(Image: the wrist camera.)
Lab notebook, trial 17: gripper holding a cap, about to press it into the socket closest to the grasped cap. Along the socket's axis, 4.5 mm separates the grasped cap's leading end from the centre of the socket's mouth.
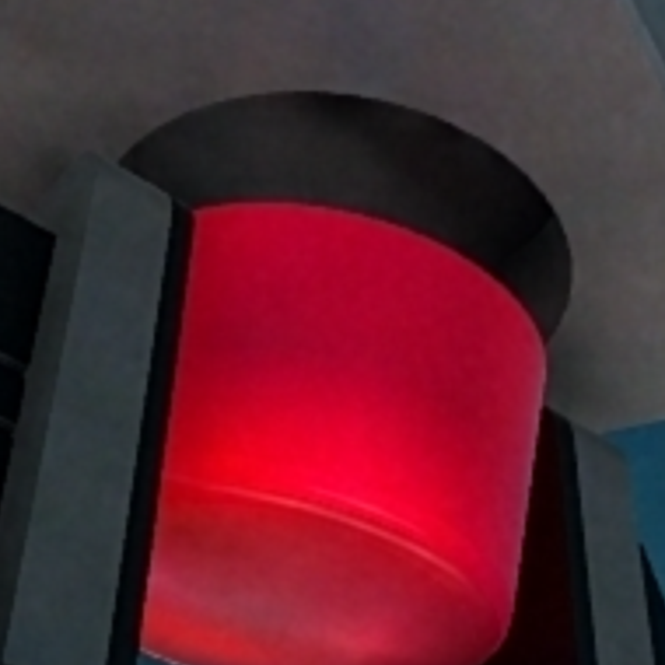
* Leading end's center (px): [318, 346]
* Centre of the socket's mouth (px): [329, 271]
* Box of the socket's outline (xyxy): [91, 91, 572, 414]
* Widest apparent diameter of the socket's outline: 483 px
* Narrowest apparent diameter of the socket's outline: 318 px
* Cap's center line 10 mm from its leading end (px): [290, 477]
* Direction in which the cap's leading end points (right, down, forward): [0.18, -0.86, 0.48]
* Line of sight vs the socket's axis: 50°
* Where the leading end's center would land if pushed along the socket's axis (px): [326, 294]
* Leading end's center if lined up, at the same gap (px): [321, 323]
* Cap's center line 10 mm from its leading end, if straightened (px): [299, 471]

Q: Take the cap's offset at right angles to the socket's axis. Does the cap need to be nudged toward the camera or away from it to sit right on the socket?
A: Toward it

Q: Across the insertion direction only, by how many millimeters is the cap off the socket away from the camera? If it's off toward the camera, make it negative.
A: +2 mm

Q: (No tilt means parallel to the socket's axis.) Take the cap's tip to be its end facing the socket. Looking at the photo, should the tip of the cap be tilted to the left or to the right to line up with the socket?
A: To the left.

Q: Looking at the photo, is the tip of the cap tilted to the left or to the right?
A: To the right.

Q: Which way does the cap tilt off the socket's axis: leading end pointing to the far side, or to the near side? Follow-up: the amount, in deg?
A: Near side, 6°

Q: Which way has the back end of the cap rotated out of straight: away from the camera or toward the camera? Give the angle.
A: Away from the camera, 6°
